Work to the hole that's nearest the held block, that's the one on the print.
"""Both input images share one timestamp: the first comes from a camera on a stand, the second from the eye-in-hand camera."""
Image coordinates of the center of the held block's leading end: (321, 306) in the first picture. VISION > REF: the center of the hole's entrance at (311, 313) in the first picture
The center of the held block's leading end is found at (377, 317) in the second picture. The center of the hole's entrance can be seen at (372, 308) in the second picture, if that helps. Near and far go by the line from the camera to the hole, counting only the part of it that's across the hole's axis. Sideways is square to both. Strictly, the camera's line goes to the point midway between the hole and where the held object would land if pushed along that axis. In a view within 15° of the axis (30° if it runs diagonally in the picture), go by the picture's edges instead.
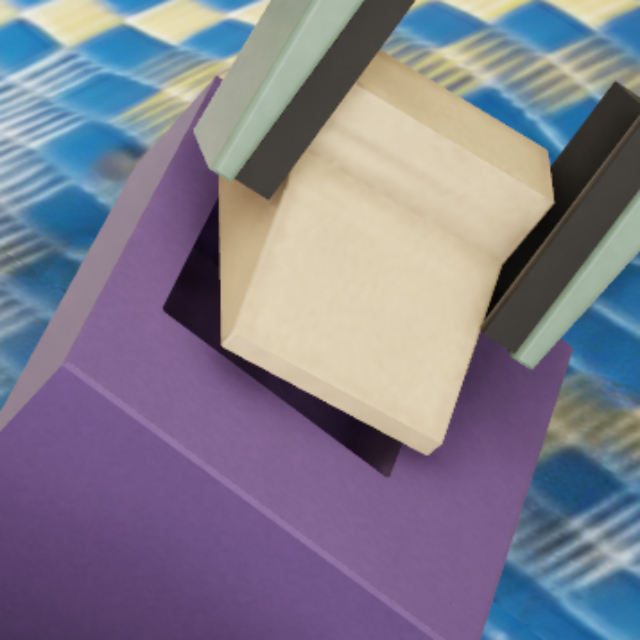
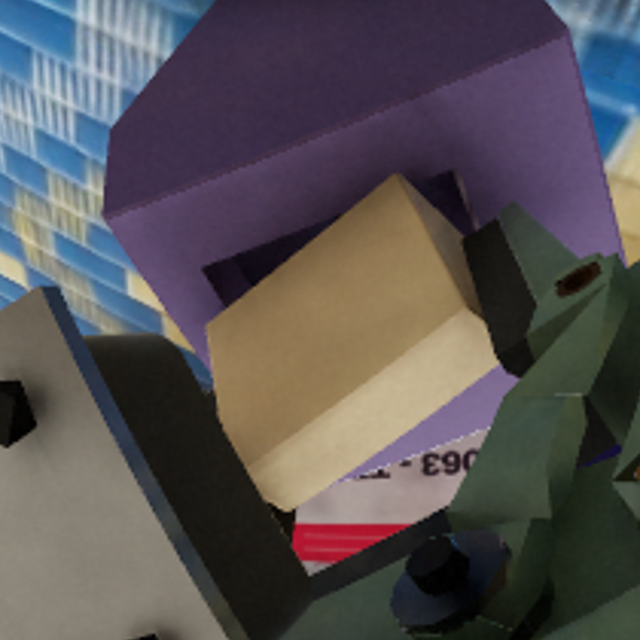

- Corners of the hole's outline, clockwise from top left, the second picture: (200, 267), (457, 166), (520, 338), (302, 421)
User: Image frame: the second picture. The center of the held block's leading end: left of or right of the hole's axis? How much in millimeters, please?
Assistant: 0.4 mm right
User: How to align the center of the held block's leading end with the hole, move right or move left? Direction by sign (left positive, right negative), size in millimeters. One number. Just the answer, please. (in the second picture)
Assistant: +0.4
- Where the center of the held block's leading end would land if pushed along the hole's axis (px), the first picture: (313, 315)
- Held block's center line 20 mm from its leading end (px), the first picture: (391, 243)
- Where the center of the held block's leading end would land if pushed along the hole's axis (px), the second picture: (374, 308)
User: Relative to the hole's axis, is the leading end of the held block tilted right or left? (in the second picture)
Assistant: Left
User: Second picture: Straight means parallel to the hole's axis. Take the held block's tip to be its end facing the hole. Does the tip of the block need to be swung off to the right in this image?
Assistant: Yes.
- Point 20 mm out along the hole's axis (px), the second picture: (393, 381)
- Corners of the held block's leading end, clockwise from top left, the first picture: (216, 159), (414, 271), (429, 456), (219, 345)
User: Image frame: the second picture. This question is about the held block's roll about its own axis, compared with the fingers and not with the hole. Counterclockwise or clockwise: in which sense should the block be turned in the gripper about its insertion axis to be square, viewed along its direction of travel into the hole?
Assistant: Clockwise
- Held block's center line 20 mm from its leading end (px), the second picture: (403, 386)
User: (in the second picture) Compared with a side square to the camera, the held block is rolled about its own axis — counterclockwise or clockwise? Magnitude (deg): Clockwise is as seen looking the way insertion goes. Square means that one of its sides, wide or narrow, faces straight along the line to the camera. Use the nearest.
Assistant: 23° counterclockwise
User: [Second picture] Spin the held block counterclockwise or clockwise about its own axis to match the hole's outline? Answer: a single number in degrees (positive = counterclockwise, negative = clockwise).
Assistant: -19
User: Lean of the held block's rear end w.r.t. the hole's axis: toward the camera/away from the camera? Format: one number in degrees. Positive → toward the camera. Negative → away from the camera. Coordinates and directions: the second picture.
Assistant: +3
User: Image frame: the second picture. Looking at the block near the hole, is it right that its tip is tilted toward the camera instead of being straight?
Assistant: No
